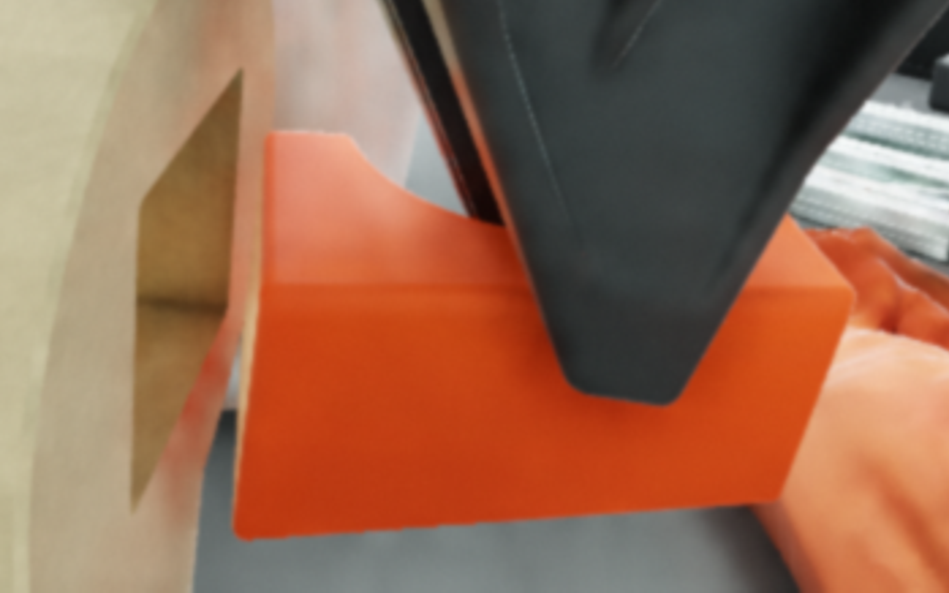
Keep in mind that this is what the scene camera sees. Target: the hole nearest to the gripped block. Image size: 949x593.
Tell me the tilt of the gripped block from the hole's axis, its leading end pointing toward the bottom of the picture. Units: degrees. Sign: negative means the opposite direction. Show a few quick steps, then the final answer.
Leading end at (248, 319)
50 mm back along its center line: (687, 318)
If it were straight, that would be at (720, 369)
The difference has a component of 46.7 px toward the top of the picture
At about 9.19 px/mm, that's 46.7 / 9.19 = 5.1 mm
Its rear end leans asin(5.1 / 50) = 6° that way, so its leading end points toward the bottom of the picture
Answer: +6
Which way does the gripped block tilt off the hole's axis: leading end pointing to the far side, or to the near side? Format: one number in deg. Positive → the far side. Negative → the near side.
-11
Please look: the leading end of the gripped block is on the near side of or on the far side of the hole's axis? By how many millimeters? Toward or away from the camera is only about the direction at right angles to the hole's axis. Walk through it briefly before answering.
Leading end at (248, 319), hole at (193, 268)
Gap along the axis ≈ 4.7 mm
Pushed straight in, it lands at (201, 314)
Its miss has a component of 17.8 px to the far side
Scale that way ≈ 2.28 px/mm
Offset = 17.8 / 2.28 = 7.8 mm
Answer: Far side, 7.8 mm
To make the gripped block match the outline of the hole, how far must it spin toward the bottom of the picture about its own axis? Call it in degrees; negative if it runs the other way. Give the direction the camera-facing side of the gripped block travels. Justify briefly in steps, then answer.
Across its leading end, its midline runs from (236, 430) to (262, 195)
Matched to the hole, that would run from (236, 434) to (262, 192)
So it's rolled about 2° toward the bottom of the picture
Answer: -2
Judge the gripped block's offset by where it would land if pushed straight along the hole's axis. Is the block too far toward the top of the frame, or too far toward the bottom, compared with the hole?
Too far toward the bottom
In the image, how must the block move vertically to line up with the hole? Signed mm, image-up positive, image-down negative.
+4.2 mm
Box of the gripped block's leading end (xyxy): [230, 125, 264, 547]
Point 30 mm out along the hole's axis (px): (505, 303)
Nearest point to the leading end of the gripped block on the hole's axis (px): (243, 274)
